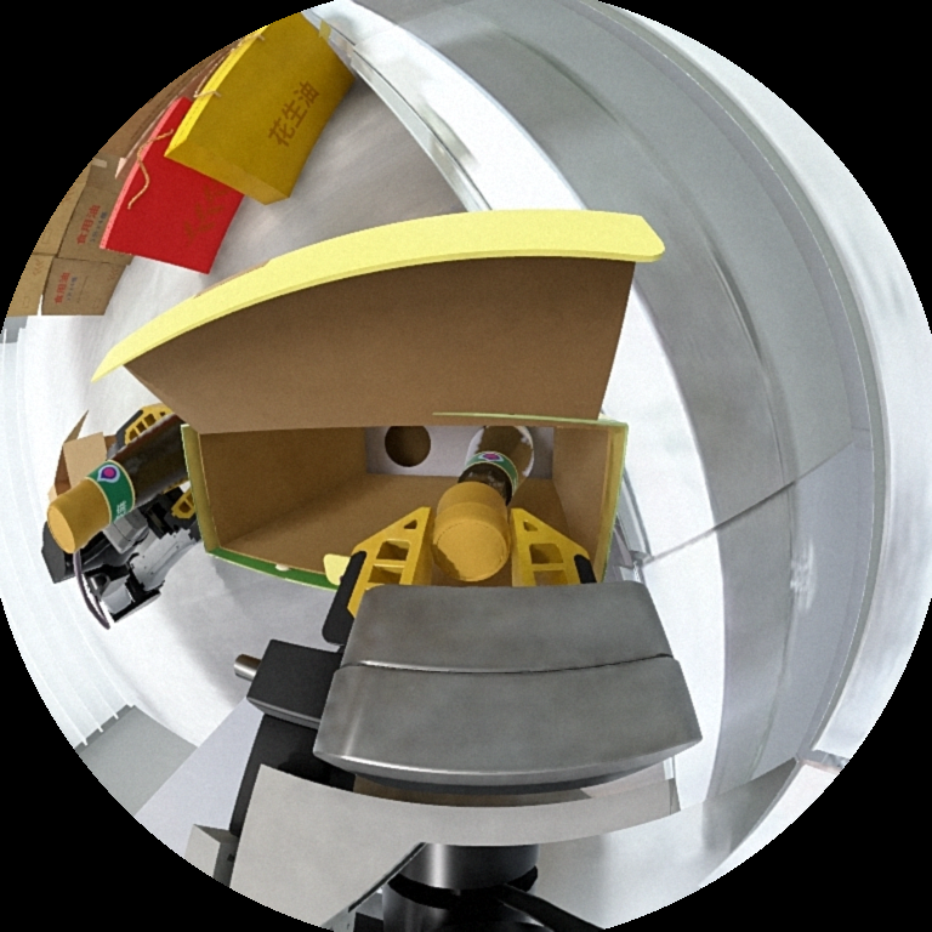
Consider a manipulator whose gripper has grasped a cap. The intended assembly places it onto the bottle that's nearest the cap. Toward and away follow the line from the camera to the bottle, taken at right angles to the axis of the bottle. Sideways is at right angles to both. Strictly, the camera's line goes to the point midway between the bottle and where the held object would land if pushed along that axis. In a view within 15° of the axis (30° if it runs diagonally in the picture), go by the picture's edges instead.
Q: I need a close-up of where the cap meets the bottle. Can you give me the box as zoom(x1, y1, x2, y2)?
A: zoom(400, 450, 530, 580)
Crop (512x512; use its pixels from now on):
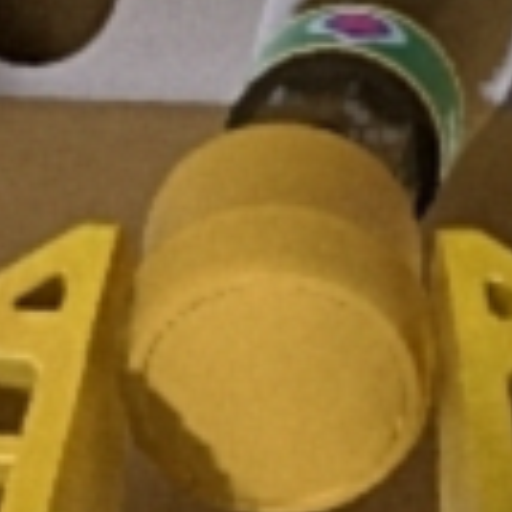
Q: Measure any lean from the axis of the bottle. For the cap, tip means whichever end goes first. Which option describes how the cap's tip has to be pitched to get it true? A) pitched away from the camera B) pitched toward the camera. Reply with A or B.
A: A
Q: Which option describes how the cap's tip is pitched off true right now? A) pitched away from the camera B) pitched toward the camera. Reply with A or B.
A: B
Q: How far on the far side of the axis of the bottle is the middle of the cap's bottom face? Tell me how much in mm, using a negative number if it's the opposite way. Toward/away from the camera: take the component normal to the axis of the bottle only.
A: -0.3
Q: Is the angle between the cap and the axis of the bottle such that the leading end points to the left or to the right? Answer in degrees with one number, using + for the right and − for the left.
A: -10.1
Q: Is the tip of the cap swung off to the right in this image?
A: No.
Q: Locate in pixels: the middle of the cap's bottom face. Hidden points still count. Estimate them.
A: x=282, y=249
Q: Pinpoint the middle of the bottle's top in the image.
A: x=300, y=220
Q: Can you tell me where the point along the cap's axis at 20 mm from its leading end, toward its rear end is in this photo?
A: x=276, y=332
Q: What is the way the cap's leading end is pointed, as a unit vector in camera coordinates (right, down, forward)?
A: [0.05, -0.32, 0.95]
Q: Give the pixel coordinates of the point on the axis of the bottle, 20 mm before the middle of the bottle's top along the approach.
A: x=273, y=274
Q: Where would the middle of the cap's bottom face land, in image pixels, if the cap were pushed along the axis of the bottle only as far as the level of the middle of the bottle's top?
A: x=298, y=217
